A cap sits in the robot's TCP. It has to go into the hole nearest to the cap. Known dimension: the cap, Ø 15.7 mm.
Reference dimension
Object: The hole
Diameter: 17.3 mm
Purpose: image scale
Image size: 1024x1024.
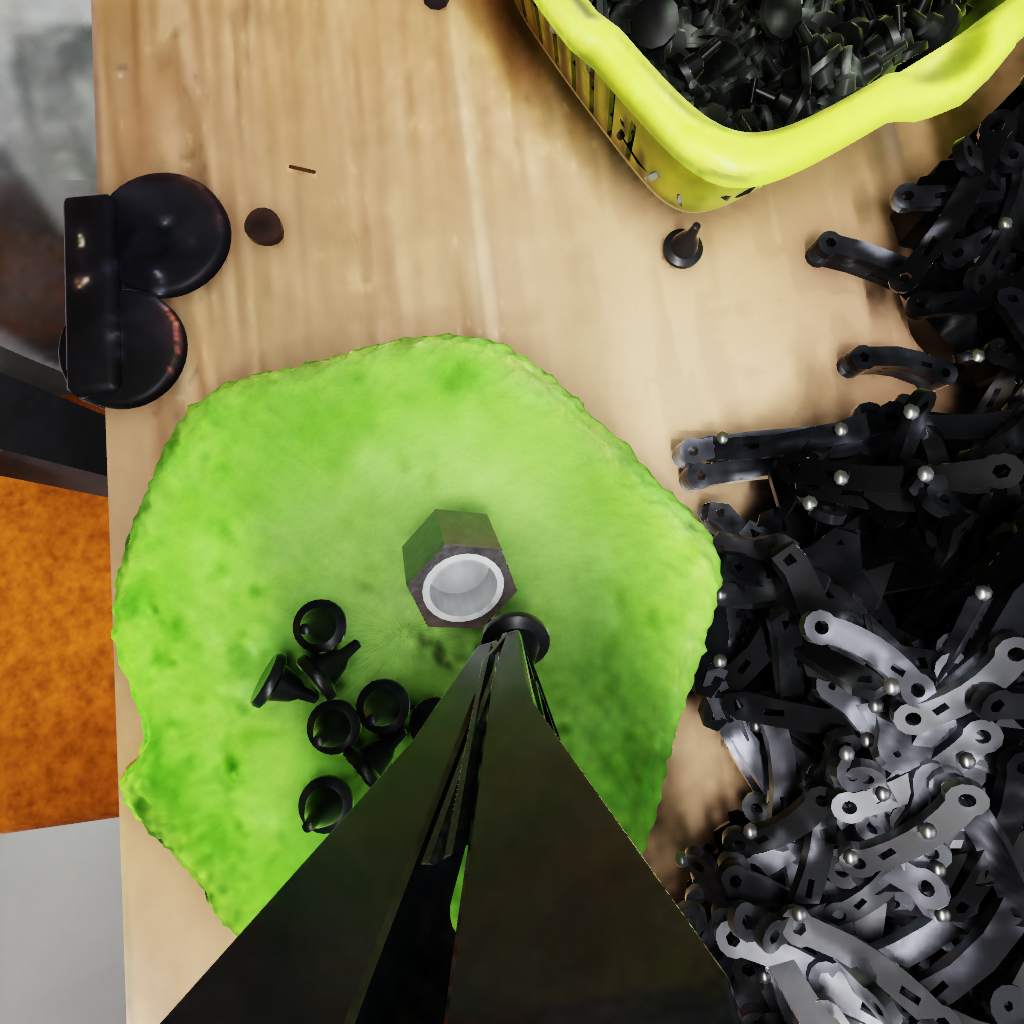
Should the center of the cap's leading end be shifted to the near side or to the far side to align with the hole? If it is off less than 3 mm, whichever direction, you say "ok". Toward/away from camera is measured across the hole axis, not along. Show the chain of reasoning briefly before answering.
Leading end at (515, 635), hole at (463, 588)
Gap along the axis ≈ 17.2 mm
Pushed straight in, it lands at (499, 592)
Its miss has a component of 15.0 px to the far side
Scale that way ≈ 3.12 px/mm
Offset = 15.0 / 3.12 = 4.8 mm
Answer: Near side
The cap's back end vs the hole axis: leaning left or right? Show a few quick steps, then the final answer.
Leading end at (515, 635)
10 mm back along its center line: (517, 666)
If it were straight, that would be at (526, 665)
The difference has a component of 8.4 px left
At about 4.61 px/mm, that's 8.4 / 4.61 = 1.8 mm
Its back end leans asin(1.8 / 10) = 10° that way, so its leading end points right
Answer: Left
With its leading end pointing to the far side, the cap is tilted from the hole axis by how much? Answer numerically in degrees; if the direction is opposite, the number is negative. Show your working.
Leading end at (515, 635)
10 mm back along its center line: (517, 666)
If it were straight, that would be at (526, 665)
The difference has a component of 1.5 px to the near side
At about 3.34 px/mm, that's 1.5 / 3.34 = 0.4 mm
Its back end leans asin(0.4 / 10) = 2° that way, so its leading end points to the far side
Answer: 2
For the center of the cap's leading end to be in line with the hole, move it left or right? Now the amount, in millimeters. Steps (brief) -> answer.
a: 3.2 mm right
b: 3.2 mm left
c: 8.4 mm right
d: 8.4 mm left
Leading end at (515, 635), hole at (463, 588)
Gap along the axis ≈ 17.2 mm
Pushed straight in, it lands at (499, 592)
Its miss has a component of 32.8 px right
Scale that way ≈ 3.9 px/mm
Offset = 32.8 / 3.9 = 8.4 mm
Answer: d
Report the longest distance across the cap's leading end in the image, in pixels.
68
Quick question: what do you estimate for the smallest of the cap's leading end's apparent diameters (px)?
52
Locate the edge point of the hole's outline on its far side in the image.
(472, 614)
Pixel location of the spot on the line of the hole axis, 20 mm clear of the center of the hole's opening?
(477, 640)
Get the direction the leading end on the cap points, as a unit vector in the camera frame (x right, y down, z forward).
[-0.05, -0.47, 0.88]
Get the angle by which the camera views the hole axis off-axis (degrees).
36
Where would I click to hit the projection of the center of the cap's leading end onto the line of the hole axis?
(475, 632)
